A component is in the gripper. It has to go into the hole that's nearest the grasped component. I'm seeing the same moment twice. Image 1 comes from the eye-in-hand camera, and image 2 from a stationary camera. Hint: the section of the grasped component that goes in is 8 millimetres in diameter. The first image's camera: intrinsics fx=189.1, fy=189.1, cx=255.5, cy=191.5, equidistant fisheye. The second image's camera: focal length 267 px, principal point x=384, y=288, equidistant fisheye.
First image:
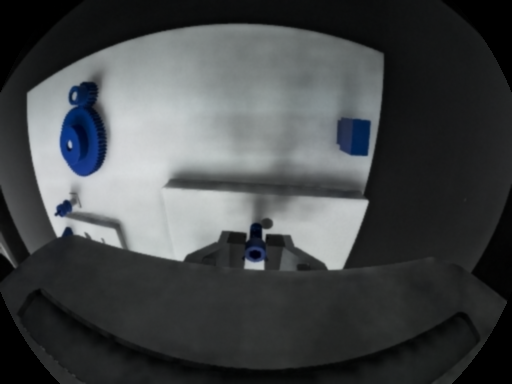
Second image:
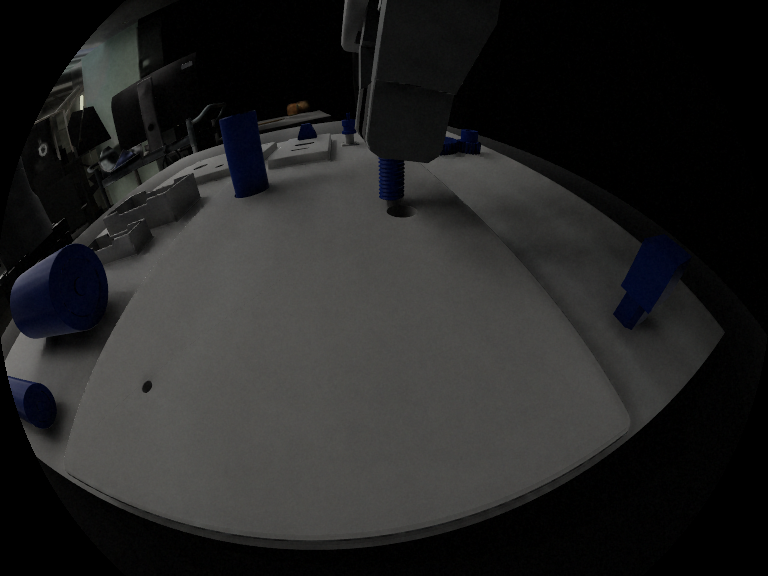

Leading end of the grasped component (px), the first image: x=256, y=227
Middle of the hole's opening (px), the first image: x=266, y=223
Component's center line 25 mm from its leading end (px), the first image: x=255, y=250
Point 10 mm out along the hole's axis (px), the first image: x=267, y=232
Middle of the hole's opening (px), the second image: x=402, y=210
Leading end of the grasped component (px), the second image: x=391, y=196
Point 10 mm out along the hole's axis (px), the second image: x=402, y=179
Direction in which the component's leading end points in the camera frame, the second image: [0.01, 0.77, 0.64]
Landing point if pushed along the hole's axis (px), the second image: x=391, y=202
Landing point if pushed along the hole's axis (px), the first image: x=256, y=225
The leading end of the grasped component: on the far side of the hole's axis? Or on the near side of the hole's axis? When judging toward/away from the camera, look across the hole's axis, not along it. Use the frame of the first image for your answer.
Far side
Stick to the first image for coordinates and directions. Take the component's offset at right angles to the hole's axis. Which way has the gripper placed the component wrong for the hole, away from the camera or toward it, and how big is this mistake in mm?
Away from the camera, 1.0 mm.
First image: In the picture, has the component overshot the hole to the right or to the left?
It has overshot to the left.
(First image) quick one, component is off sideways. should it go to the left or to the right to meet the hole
to the right
